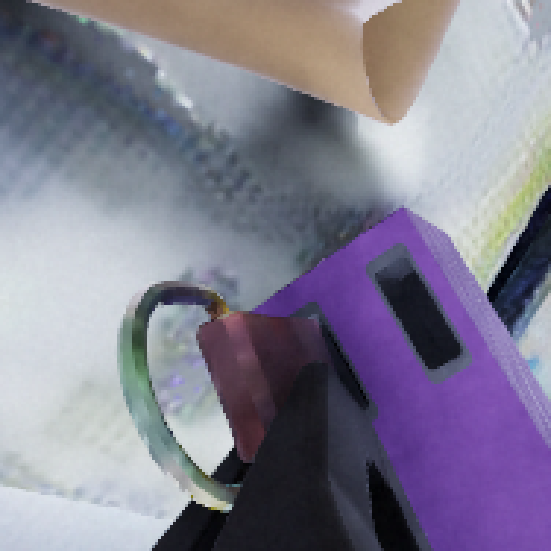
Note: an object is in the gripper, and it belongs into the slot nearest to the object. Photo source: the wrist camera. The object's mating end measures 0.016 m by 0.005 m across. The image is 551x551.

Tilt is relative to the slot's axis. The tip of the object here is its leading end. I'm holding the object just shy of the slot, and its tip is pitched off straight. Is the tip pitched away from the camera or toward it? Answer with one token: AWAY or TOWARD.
AWAY
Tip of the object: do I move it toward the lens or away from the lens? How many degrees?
Toward the lens, 4°
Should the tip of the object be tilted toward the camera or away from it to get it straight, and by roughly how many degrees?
Toward the camera, 4°
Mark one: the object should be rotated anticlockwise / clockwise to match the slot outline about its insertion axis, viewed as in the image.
anticlockwise
